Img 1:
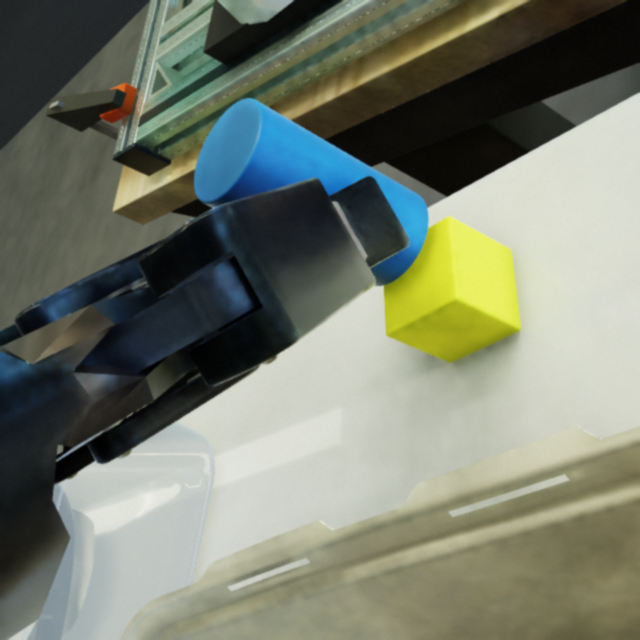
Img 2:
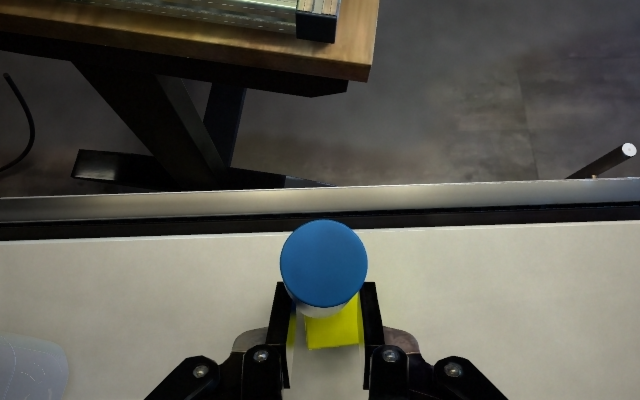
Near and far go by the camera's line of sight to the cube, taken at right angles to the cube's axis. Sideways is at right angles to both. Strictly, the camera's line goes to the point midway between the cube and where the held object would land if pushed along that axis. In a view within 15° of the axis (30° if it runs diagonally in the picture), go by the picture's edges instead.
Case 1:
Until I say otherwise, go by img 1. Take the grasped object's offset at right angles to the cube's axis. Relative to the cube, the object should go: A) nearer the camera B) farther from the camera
A

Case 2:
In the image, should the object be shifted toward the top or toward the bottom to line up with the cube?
Toward the bottom

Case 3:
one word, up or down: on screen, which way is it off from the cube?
up

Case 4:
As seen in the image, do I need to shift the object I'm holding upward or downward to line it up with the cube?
downward
